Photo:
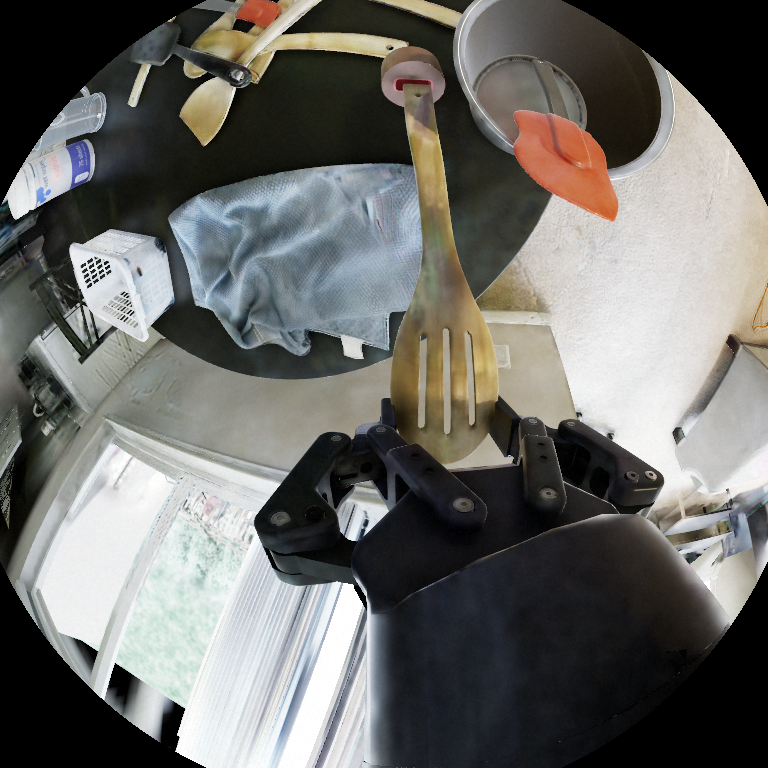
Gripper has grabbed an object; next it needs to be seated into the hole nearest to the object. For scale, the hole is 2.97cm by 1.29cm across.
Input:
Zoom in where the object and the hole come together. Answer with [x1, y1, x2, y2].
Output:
[390, 40, 490, 140]
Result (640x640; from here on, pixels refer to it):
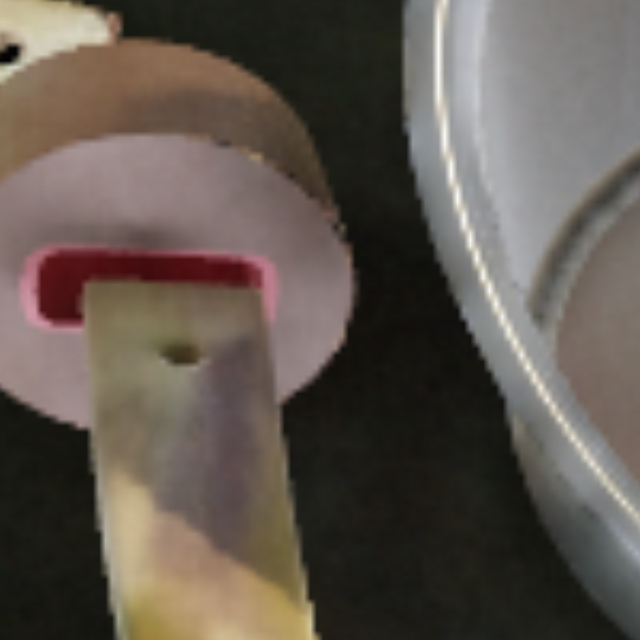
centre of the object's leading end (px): (172,295)
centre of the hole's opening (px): (149,291)
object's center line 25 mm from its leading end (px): (188,387)
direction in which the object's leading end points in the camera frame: [-0.02, -1.00, -0.01]
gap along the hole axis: 2.1 mm
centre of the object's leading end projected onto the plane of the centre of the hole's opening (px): (171,288)
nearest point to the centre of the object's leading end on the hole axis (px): (150,297)
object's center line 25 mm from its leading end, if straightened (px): (185,377)
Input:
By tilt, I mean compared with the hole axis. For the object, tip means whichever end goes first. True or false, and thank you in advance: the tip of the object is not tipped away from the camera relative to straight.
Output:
True
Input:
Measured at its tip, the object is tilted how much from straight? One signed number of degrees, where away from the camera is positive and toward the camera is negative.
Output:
-4°
